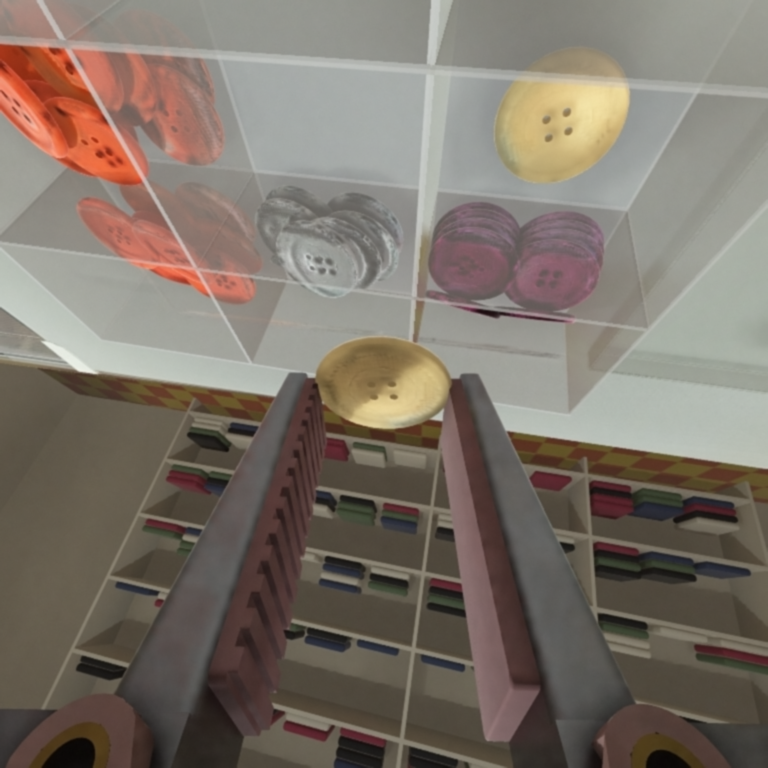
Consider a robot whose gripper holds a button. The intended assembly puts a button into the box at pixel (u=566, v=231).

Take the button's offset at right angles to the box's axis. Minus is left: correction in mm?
33.2 mm

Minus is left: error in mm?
-33.2 mm

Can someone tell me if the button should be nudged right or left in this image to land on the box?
It should be nudged right.

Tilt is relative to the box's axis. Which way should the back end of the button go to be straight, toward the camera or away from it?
Away from the camera, by 9°.

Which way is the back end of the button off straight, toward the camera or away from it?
Toward the camera, by 9°.

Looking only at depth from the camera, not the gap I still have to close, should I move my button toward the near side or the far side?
Toward the near side.

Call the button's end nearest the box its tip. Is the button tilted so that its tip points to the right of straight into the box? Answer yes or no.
no

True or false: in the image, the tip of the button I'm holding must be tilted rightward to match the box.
True
